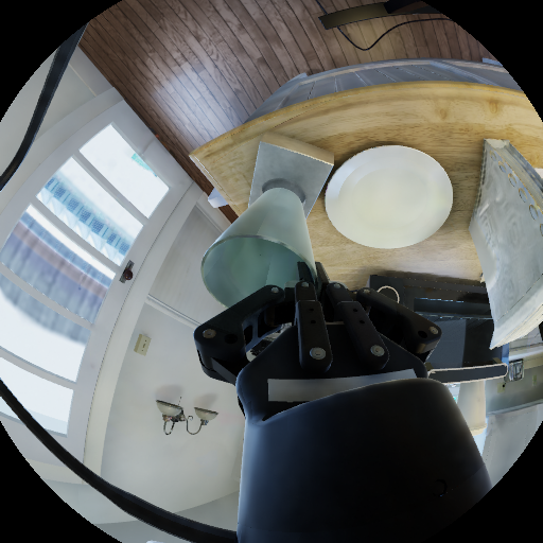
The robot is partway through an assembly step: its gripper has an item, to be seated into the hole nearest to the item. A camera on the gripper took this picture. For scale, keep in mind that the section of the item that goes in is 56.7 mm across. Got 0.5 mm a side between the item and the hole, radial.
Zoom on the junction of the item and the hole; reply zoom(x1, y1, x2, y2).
zoom(170, 150, 380, 360)
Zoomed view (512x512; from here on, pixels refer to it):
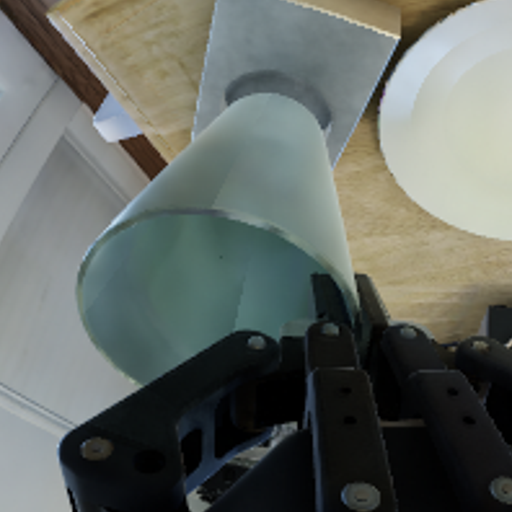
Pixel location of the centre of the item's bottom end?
(268, 144)
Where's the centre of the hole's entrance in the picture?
(274, 116)
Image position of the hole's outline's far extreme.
(263, 153)
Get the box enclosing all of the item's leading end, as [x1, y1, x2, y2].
[214, 92, 325, 192]
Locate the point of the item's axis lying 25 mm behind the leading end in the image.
(261, 168)
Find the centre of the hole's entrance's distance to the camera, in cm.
27.0 cm
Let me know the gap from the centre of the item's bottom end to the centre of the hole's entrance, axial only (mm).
20.0
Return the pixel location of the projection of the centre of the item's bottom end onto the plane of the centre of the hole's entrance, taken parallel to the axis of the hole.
(276, 118)
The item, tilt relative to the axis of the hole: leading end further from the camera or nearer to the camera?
Further
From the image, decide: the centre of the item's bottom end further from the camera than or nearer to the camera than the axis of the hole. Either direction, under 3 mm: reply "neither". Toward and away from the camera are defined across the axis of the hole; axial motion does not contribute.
neither
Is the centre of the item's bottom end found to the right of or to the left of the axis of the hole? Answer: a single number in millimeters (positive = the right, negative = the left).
1.1
